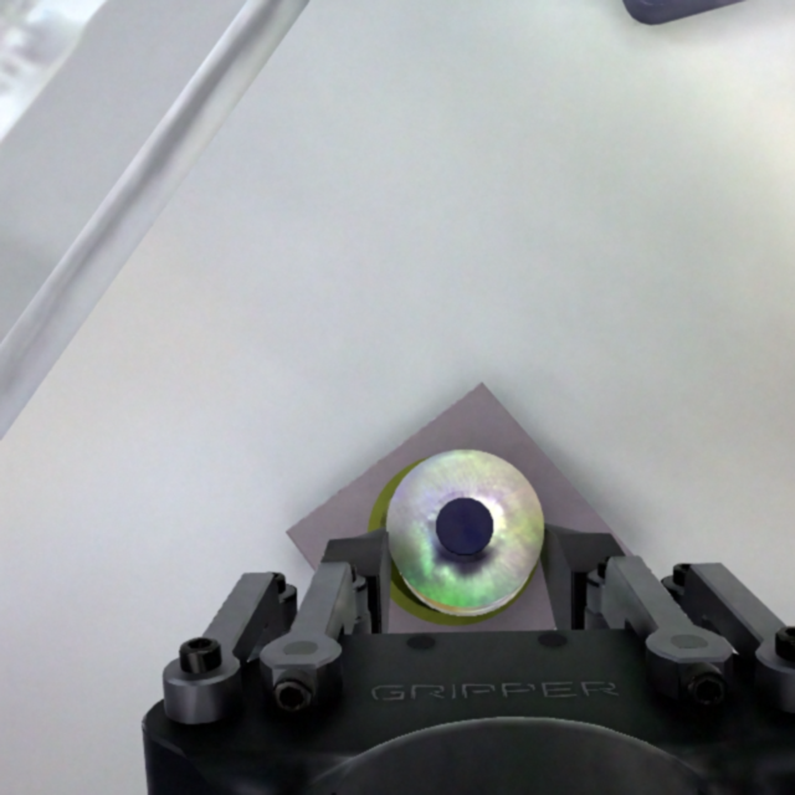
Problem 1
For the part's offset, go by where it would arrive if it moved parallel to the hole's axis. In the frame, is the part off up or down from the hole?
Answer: down

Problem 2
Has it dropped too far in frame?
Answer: Yes

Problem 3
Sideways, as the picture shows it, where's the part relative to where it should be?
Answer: Too far right

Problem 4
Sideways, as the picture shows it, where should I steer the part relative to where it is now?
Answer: Further left
